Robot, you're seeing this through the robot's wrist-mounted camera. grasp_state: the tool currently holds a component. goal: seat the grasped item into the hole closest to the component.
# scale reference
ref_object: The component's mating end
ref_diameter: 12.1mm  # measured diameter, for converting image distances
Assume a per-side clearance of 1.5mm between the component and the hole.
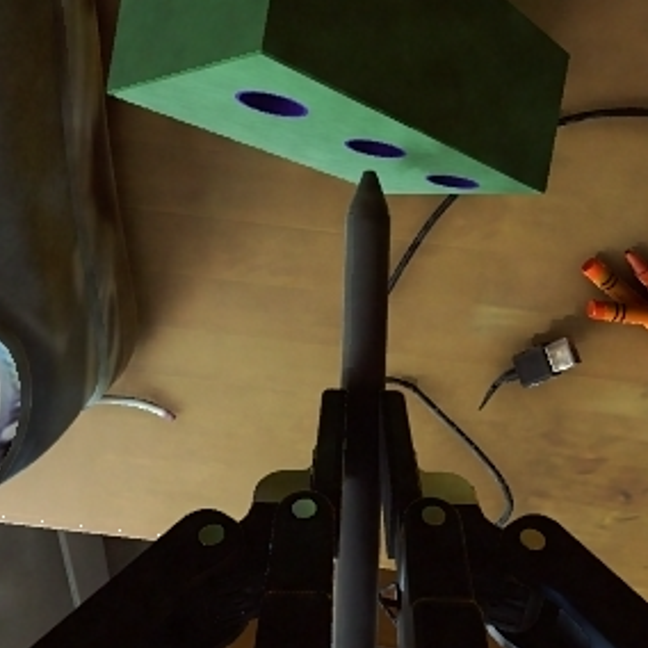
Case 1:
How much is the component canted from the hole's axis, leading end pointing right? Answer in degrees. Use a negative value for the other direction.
-8

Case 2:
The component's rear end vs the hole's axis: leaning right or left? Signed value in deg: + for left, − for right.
-8

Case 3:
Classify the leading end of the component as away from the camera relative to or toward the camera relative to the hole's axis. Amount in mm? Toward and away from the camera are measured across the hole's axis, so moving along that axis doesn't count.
Can't tell exactly from this view: somewhere between 6.0 mm toward and 5.0 mm away. I'd look again from closer, or from another side.

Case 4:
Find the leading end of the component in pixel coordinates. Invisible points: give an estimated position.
[369, 169]

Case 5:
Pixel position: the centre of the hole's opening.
[375, 149]

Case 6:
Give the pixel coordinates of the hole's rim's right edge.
[403, 154]

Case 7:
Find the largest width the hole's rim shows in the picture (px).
57 px

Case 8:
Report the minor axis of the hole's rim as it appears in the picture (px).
14 px

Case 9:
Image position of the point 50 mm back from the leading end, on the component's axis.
[363, 355]

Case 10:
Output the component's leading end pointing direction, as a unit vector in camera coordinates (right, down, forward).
[0.03, -1.00, -0.01]

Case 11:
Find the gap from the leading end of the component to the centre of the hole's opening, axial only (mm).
5.6 mm

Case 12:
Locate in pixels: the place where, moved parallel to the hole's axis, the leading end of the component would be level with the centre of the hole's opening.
[373, 149]
